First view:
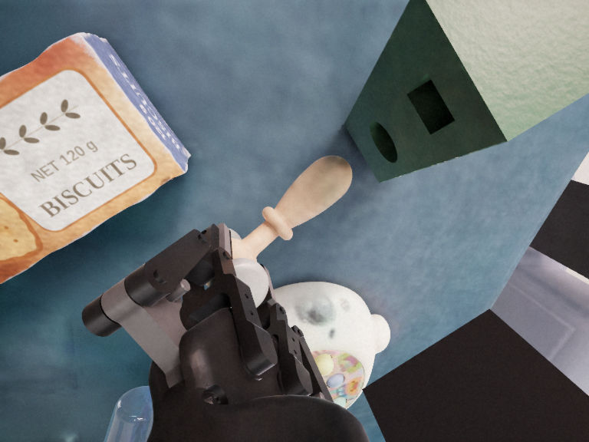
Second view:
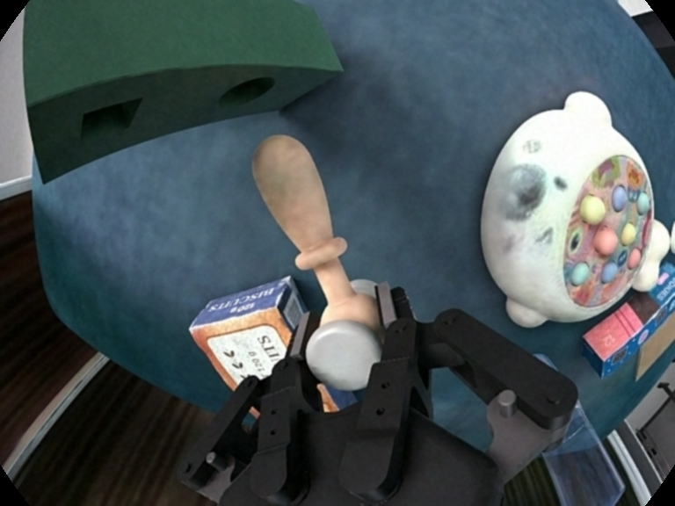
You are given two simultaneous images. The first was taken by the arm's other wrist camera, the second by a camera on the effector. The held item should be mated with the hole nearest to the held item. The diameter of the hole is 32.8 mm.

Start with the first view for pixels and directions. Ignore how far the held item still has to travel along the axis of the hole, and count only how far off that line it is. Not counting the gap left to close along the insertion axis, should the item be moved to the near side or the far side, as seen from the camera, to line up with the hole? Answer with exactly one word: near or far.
near
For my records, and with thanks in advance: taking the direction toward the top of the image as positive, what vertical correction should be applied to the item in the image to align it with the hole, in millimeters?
-1.0 mm
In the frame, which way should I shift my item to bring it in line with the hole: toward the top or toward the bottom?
bottom
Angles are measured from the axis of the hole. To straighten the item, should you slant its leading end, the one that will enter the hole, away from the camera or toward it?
toward
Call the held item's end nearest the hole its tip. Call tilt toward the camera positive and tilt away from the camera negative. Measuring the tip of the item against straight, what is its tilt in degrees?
-10°
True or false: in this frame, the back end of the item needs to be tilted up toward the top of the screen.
True
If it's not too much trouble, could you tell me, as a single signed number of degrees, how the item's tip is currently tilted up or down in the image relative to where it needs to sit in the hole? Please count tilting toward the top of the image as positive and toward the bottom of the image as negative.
+9°
